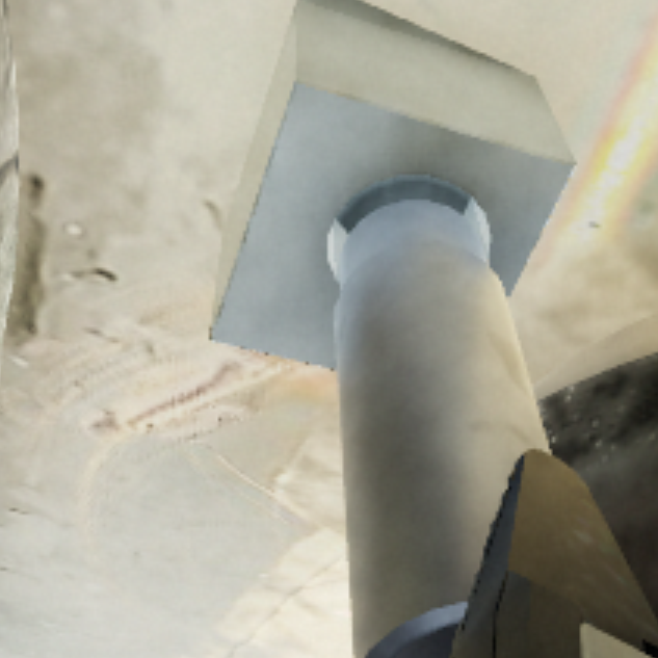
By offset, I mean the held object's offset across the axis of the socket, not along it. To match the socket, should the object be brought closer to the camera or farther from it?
Farther
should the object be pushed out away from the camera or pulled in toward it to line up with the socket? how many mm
pushed out away from the camera, 2 mm
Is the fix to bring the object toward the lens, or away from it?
Away from the lens, 2 mm.
